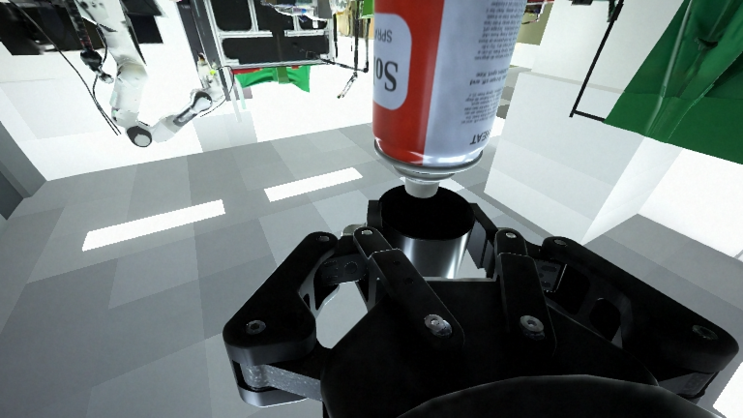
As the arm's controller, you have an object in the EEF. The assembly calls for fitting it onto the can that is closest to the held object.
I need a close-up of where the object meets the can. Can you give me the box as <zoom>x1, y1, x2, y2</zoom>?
<zoom>350, 170, 500, 320</zoom>
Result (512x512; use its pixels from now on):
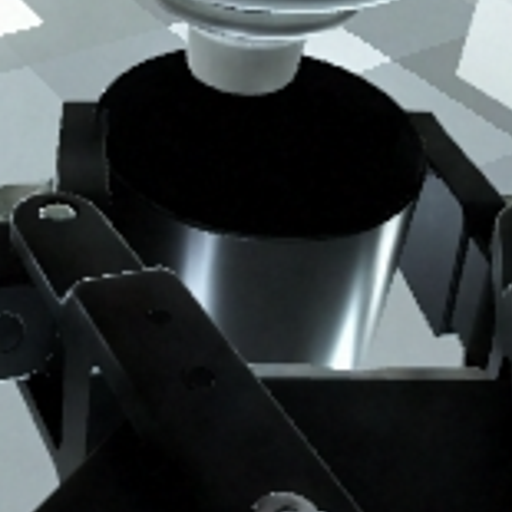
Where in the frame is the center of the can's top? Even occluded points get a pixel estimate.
(241, 67)
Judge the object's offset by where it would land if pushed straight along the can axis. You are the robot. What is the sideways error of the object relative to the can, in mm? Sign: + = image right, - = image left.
+3.7 mm
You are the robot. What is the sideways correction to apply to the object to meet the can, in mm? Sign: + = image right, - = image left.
-3.7 mm
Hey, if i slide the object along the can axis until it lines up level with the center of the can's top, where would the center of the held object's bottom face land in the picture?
(265, 71)
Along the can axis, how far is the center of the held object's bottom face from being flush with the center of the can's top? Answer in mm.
10.8 mm
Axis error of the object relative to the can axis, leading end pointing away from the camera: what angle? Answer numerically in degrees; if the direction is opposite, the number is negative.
0.1
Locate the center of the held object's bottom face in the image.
(256, 128)
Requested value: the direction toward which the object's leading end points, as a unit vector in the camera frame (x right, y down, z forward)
[0.02, -0.81, -0.59]
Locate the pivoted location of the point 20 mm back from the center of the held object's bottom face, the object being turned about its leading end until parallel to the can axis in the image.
(241, 223)
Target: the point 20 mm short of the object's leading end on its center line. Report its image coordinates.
(241, 223)
